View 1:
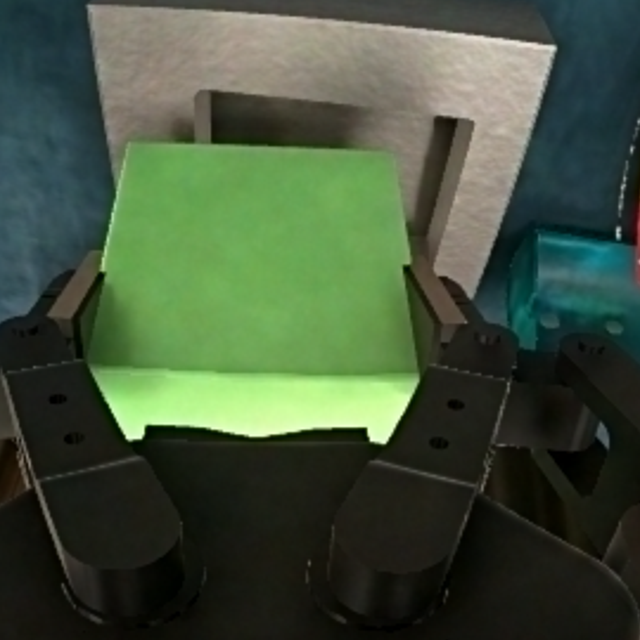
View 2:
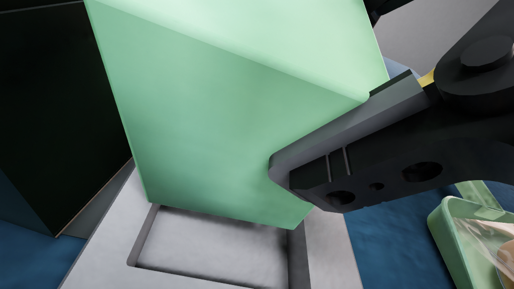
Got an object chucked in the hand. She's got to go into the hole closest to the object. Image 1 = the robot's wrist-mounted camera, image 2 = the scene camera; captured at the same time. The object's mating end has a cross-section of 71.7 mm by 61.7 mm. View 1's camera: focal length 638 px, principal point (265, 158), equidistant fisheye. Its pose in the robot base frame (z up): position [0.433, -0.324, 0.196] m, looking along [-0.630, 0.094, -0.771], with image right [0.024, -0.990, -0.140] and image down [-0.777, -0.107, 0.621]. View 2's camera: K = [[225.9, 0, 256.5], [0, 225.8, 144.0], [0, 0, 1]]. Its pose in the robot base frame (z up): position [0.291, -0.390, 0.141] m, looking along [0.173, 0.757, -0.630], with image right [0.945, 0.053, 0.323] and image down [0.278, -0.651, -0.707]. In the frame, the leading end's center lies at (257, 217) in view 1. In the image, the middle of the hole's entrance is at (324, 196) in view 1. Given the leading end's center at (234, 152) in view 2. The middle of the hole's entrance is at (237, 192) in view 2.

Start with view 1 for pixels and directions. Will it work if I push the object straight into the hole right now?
Not yet. Swing the object's tail end 6° to the left and 5° toward the viewer, pivoting on its leading end. Shift the object 18 mm to the right and 7 mm toward the viewer. Then slide it straight in.

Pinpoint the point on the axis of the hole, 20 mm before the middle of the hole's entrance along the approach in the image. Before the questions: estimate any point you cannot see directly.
(319, 245)

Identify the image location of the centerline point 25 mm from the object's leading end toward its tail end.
(252, 287)

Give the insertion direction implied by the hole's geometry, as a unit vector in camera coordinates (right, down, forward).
[0.14, -0.62, 0.77]

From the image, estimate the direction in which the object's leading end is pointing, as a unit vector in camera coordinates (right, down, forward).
[0.04, -0.70, 0.71]

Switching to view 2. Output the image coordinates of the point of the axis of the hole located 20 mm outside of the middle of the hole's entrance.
(250, 164)

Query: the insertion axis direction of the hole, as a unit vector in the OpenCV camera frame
[-0.32, 0.71, 0.63]

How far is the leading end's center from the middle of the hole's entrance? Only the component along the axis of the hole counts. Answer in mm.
6 mm

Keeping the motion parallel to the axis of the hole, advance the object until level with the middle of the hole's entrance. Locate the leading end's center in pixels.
(231, 160)

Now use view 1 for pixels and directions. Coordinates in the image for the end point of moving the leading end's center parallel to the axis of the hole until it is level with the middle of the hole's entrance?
(260, 202)

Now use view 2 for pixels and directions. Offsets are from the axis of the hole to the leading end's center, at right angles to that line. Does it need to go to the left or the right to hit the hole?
right

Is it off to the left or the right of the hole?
left
